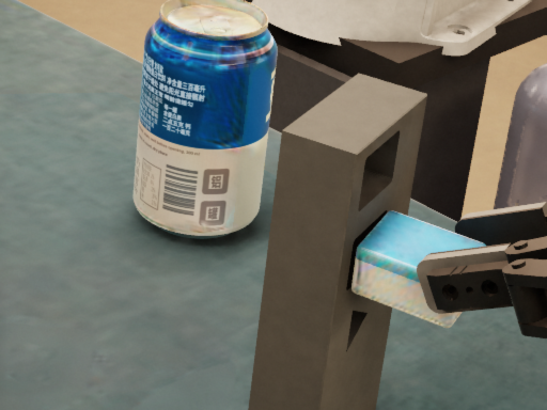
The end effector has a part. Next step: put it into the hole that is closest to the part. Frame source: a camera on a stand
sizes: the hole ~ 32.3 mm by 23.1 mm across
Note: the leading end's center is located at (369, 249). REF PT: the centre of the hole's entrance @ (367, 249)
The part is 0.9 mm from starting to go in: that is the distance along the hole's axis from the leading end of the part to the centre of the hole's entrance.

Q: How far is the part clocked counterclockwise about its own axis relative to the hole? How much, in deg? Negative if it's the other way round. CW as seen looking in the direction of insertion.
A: 6.3

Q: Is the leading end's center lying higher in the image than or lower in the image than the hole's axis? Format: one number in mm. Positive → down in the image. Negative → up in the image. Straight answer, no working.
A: -0.3

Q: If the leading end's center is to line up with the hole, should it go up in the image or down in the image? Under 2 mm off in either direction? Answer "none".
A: none

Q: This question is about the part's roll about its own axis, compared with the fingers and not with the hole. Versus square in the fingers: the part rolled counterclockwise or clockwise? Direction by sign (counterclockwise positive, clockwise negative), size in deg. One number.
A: 5.7

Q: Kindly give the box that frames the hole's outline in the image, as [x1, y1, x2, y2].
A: [345, 208, 387, 292]

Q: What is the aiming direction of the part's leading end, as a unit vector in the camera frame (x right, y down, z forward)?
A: [-0.88, -0.32, 0.35]

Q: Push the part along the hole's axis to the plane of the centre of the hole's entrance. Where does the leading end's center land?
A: (367, 249)
